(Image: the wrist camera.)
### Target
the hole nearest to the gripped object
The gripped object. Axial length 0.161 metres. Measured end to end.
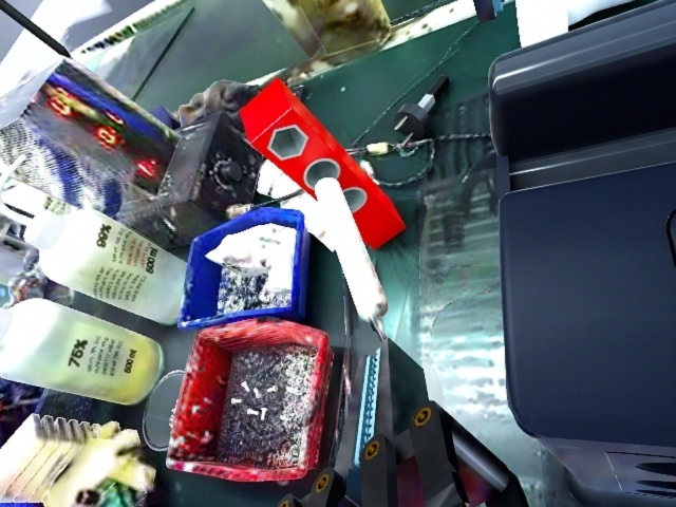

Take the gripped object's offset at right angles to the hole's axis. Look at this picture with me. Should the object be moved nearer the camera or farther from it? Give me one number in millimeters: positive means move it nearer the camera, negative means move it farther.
-2.8 mm

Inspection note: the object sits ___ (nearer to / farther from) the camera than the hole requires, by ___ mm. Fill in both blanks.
Nearer to, 2.8 mm

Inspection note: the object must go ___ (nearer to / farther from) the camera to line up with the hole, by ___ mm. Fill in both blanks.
Farther from, 2.8 mm

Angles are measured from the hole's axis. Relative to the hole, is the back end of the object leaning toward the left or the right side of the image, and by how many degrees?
Toward the left side, 1.6 degrees
